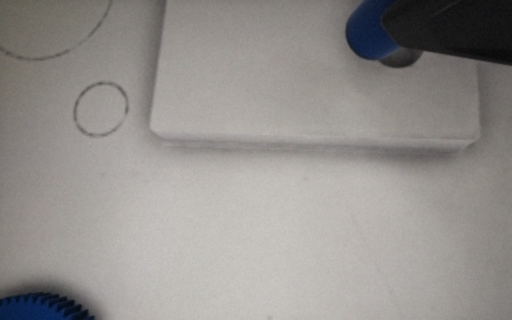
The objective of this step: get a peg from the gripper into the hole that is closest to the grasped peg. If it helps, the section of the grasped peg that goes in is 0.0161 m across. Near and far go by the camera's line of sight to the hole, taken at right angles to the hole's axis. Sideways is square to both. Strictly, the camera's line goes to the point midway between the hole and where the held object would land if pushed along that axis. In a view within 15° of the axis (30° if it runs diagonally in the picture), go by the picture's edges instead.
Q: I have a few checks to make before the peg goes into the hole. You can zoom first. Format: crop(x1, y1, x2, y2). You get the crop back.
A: crop(230, 0, 450, 220)
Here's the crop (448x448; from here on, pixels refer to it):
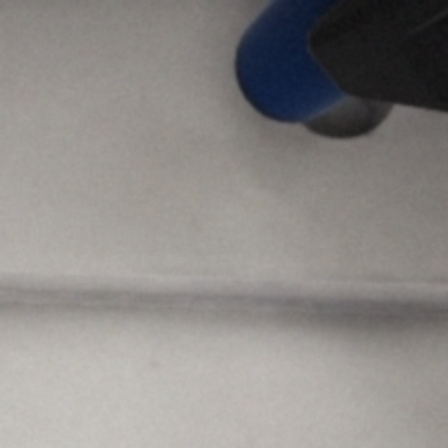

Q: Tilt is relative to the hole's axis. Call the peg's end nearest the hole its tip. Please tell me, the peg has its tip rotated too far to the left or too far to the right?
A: Too far to the left.

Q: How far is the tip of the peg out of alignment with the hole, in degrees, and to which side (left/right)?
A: 17 degrees, left

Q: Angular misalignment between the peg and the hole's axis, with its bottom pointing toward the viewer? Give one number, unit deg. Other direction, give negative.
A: -7

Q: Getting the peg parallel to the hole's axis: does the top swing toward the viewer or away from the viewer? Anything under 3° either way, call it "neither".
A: away

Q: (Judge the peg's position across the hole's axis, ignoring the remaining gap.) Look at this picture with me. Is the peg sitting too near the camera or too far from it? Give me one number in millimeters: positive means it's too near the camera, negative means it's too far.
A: +9.0 mm

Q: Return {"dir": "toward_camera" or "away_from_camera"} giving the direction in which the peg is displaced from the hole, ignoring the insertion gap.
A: {"dir": "toward_camera"}

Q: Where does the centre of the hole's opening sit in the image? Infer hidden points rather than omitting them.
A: (340, 89)

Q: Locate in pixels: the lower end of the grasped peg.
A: (289, 66)

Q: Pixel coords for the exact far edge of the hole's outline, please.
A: (356, 43)

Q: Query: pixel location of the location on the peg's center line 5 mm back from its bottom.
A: (304, 54)

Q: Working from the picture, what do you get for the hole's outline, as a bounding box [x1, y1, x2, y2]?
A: [286, 42, 396, 137]

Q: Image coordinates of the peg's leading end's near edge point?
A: (268, 119)

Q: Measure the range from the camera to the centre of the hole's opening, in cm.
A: 13.7 cm

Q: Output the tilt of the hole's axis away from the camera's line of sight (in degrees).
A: 31°

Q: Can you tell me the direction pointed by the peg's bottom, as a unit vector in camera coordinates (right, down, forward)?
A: [-0.09, 0.00, 1.00]

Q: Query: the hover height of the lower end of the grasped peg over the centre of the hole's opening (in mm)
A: 16.8 mm

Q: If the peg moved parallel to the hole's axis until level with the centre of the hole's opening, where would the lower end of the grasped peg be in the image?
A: (272, 123)

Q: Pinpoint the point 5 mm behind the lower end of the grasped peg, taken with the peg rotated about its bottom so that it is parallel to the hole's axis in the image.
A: (295, 46)

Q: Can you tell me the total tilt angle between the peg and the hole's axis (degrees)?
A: 18°
